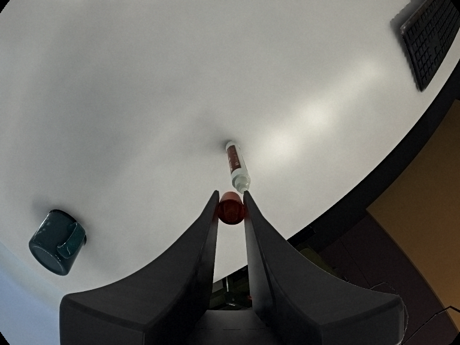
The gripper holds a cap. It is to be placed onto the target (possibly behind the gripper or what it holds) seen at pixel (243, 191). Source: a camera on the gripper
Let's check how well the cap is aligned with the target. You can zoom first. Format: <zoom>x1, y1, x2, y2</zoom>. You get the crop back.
<zoom>180, 160, 280, 260</zoom>
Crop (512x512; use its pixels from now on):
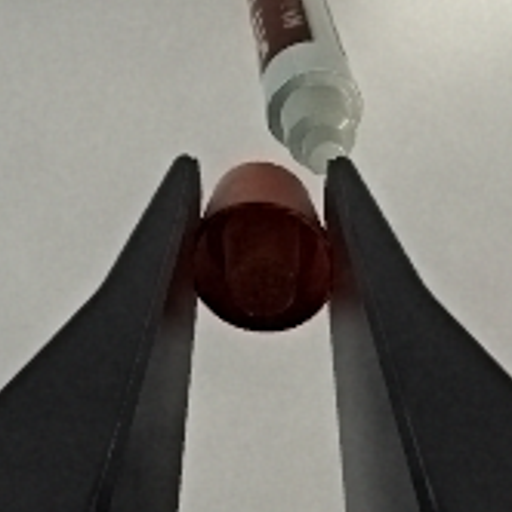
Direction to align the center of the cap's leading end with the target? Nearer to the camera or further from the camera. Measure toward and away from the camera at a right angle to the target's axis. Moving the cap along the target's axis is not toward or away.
Further
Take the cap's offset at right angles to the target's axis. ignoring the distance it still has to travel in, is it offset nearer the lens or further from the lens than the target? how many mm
nearer the lens, 5.1 mm
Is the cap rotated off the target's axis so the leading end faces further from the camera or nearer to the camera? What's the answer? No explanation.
Further
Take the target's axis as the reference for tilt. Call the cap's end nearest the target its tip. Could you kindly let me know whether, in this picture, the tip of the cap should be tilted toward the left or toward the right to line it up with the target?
The tip should be tilted toward the left.
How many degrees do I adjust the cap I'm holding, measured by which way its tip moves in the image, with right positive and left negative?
-7°
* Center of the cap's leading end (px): (262, 207)
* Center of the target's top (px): (327, 160)
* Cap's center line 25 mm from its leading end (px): (250, 285)
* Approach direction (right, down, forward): [-0.11, -0.46, 0.88]
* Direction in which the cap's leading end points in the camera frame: [0.06, -0.25, 0.97]
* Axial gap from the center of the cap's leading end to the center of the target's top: 15.0 mm
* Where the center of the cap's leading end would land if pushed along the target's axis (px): (251, 153)
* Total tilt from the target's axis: 16°
